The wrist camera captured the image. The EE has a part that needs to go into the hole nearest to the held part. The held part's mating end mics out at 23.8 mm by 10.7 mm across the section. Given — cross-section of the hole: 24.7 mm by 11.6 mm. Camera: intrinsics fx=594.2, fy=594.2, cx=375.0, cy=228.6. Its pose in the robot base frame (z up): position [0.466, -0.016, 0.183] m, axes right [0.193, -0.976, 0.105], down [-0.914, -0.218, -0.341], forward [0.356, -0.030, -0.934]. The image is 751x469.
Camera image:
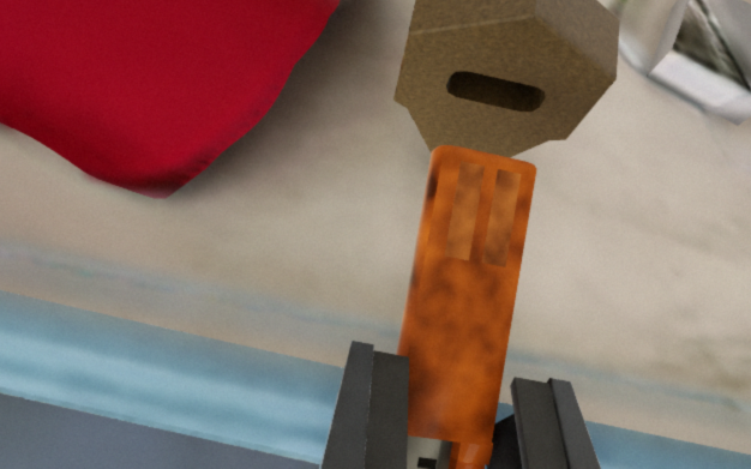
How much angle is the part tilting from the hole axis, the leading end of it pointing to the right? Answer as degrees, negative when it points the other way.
1

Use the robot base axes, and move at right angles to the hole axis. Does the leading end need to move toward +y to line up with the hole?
no

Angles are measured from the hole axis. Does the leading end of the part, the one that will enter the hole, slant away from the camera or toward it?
toward

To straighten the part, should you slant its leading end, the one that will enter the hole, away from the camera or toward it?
away

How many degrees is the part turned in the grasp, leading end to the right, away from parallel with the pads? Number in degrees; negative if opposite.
-1

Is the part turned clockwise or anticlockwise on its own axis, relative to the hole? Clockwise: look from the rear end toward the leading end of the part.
clockwise

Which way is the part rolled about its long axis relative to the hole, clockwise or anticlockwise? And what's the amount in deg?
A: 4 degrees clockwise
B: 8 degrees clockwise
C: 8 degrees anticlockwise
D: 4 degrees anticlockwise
B

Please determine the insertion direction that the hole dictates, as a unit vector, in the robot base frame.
[1.00, 0.00, 0.00]

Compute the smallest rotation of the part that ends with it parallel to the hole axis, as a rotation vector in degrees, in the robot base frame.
[0, 18, -2]

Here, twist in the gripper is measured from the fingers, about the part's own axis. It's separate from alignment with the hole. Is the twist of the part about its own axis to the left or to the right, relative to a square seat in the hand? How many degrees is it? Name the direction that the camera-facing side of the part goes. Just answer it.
right, 6 degrees

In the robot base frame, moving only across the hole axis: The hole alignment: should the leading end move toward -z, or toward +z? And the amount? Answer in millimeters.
-z, 8.6 mm

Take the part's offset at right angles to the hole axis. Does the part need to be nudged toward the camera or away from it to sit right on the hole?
Away from it
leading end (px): [484, 157]
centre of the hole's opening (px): [495, 92]
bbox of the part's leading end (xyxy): [432, 144, 537, 168]
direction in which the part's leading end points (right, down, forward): [0.18, -0.98, 0.06]
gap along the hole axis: 23.9 mm
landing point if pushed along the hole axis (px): [497, 70]
